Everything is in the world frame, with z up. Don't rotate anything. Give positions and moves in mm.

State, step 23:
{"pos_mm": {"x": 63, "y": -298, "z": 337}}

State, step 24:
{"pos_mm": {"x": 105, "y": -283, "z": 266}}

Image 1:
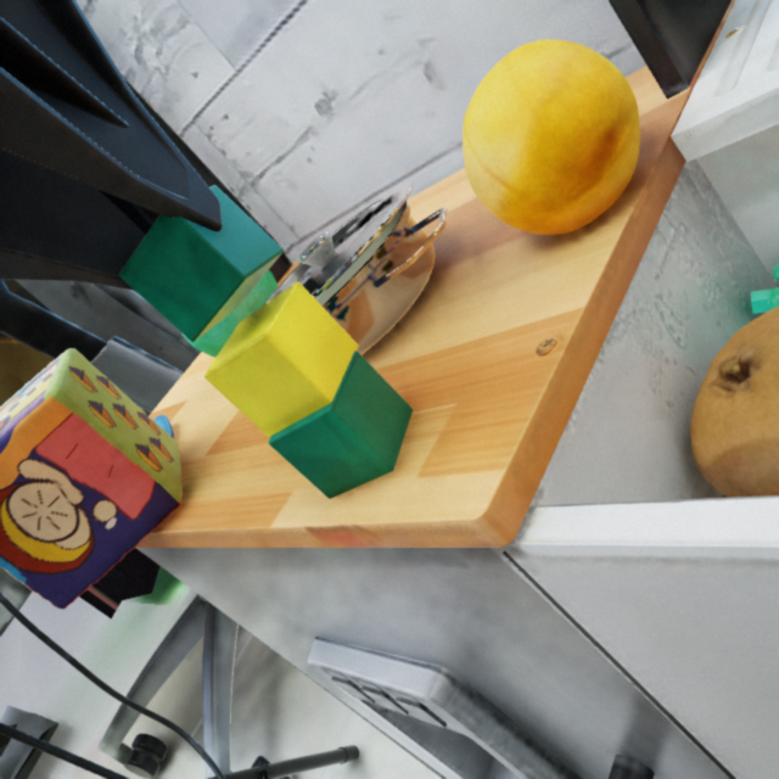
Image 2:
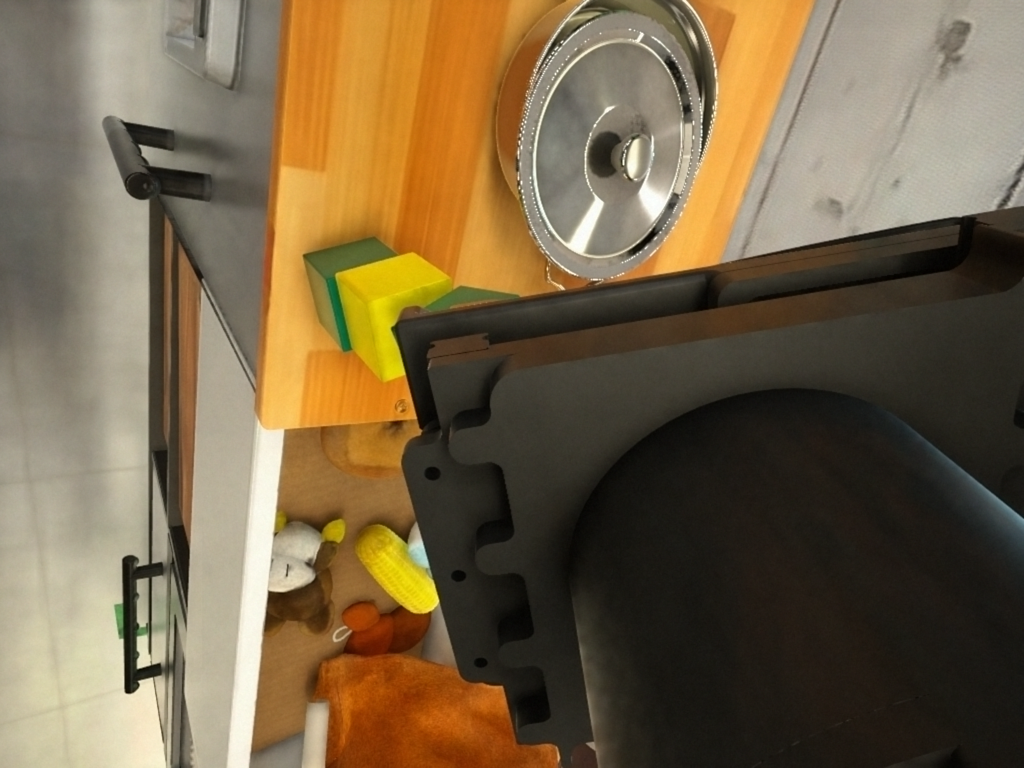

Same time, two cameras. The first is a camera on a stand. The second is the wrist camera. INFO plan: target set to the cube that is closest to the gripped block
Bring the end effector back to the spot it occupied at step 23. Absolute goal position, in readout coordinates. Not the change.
{"x": 63, "y": -298, "z": 337}

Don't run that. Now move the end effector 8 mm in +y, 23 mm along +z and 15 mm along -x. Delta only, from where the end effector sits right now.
{"x": -15, "y": 8, "z": 23}

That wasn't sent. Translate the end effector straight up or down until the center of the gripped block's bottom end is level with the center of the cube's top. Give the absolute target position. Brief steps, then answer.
Now at {"x": 105, "y": -283, "z": 266}
Move by {"x": 0, "y": 0, "z": -9}
x: 105 + 0 = 105
y: -283 + 0 = -283
z: 266 - 9 = 257
So: {"x": 105, "y": -283, "z": 257}
